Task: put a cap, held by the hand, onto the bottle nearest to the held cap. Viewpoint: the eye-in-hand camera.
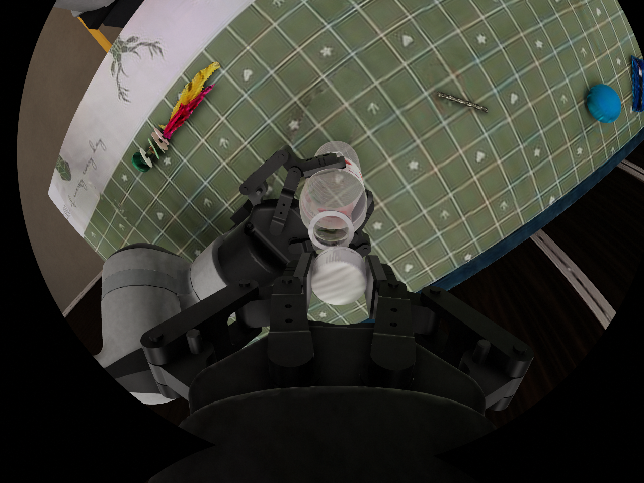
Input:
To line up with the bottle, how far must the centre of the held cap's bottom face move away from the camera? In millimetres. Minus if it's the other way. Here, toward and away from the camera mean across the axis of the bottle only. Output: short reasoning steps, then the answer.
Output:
Leading end at (339, 268), bottle at (331, 232)
Gap along the axis ≈ 42.5 mm
Pushed straight on, it lands at (339, 234)
Its miss has a component of 1.8 px away from the camera
Scale that way ≈ 1.21 px/mm
Offset = 1.8 / 1.21 = 1.5 mm
=> -1.5
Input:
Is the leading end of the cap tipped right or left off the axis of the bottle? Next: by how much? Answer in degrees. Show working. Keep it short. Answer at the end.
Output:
Leading end at (339, 268)
10 mm back along its center line: (339, 278)
If it were straight, that would be at (339, 279)
The difference has a component of 0.1 px left
At about 1.76 px/mm, that's 0.1 / 1.76 = 0.1 mm
Its rear end leans asin(0.1 / 10) = 1° that way, so its leading end points right
=> 1° right
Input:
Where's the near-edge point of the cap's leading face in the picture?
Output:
(340, 246)
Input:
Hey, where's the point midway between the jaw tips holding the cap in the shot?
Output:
(339, 273)
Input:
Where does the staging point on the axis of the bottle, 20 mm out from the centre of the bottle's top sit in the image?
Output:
(330, 246)
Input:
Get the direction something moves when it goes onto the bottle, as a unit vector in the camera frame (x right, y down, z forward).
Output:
[0.06, -0.51, 0.86]
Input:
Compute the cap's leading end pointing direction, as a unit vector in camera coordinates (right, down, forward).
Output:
[0.07, -0.49, 0.87]
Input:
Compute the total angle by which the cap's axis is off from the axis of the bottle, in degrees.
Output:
1
